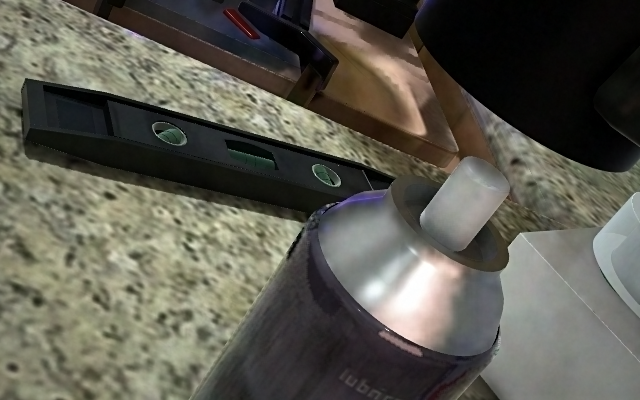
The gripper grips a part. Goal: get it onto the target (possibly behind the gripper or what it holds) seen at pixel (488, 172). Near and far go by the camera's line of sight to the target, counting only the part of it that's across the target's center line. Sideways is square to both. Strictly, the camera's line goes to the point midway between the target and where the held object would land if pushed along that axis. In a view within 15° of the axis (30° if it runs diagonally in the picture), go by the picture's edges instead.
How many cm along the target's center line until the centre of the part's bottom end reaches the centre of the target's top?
1.9 cm
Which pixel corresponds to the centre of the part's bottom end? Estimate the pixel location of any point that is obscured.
(524,86)
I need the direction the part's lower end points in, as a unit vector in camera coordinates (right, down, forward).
[-0.48, 0.73, 0.48]
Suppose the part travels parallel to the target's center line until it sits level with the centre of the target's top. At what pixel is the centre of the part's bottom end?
(470,158)
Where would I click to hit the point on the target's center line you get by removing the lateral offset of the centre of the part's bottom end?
(543,101)
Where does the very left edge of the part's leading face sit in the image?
(419,12)
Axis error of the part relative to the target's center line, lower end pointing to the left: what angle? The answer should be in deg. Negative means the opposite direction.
0
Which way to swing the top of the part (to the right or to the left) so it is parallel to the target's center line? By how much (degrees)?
0°
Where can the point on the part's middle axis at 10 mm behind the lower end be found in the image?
(555,45)
